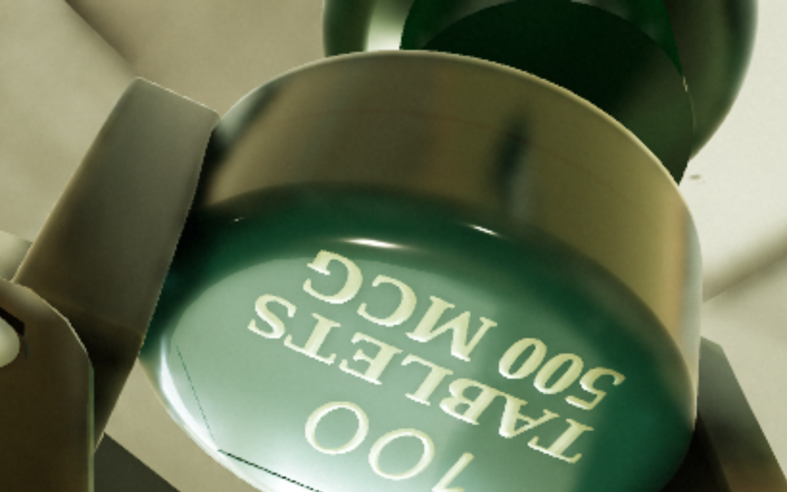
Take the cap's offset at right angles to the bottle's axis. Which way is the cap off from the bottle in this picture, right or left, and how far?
Left, 8 mm
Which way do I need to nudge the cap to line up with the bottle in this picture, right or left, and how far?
Right, 8 mm
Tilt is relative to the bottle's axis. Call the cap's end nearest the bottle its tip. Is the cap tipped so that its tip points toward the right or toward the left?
Its tip points toward the right.
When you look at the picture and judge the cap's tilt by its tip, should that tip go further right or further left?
The tip should go further left.
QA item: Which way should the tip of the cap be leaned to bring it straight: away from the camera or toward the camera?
The tip should be leaned 13° away from the camera.
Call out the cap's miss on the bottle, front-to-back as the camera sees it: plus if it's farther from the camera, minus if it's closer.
-7 mm
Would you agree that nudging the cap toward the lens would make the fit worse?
Yes
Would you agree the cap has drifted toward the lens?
Yes
